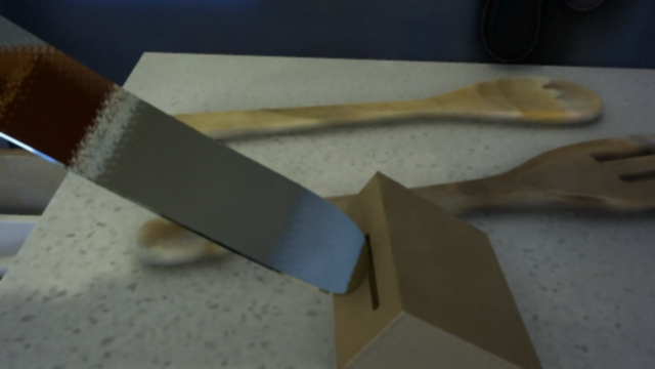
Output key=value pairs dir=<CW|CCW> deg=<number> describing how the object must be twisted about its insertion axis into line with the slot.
dir=CCW deg=21
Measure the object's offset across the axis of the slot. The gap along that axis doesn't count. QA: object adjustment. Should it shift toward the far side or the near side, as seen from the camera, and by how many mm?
Near side, 2 mm
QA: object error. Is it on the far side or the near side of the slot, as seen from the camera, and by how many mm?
Far side, 2 mm
